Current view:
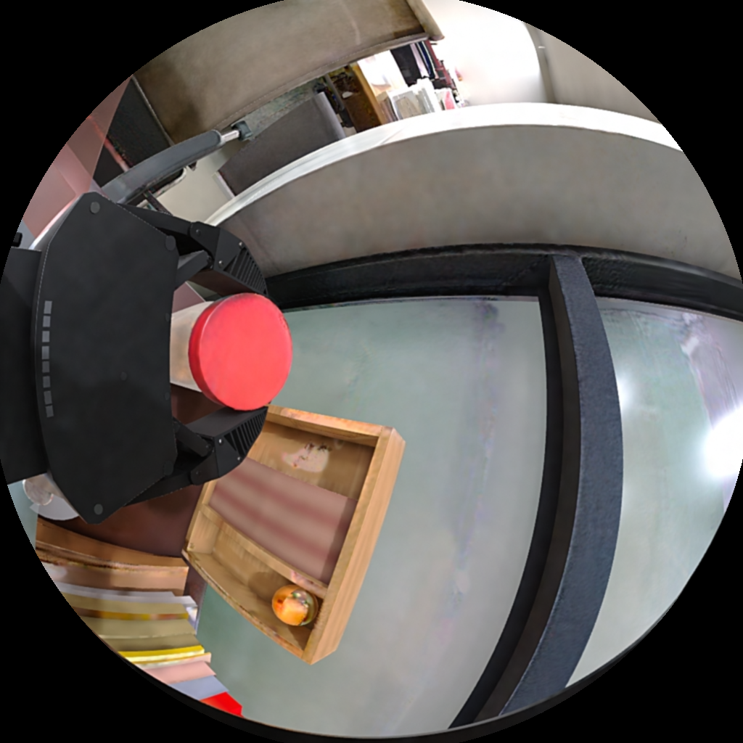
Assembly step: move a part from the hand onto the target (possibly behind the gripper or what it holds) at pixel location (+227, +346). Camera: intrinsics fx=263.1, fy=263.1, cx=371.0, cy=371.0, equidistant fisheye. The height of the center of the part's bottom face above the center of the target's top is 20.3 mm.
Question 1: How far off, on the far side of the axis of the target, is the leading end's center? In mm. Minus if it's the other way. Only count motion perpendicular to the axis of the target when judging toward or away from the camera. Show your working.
Leading end at (238, 351), target at (227, 346)
Gap along the axis ≈ 20.3 mm
Pushed straight on, it lands at (223, 351)
Its miss has a component of 4.6 px towards the camera
Scale that way ≈ 1.17 px/mm
Offset = 4.6 / 1.17 = 3.9 mm
Answer: -3.9
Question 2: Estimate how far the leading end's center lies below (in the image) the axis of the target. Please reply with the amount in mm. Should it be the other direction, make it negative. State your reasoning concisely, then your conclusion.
Leading end at (238, 351), target at (227, 346)
Gap along the axis ≈ 20.3 mm
Pushed straight on, it lands at (223, 351)
Its miss has a component of 4.6 px down in the image
Scale that way ≈ 1.42 px/mm
Offset = 4.6 / 1.42 = 3.2 mm
Answer: +3.2
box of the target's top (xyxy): [188, 302, 261, 391]
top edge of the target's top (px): (229, 301)
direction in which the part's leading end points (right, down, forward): [-0.88, -0.06, 0.47]
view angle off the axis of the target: 31°
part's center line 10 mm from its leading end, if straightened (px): (246, 351)
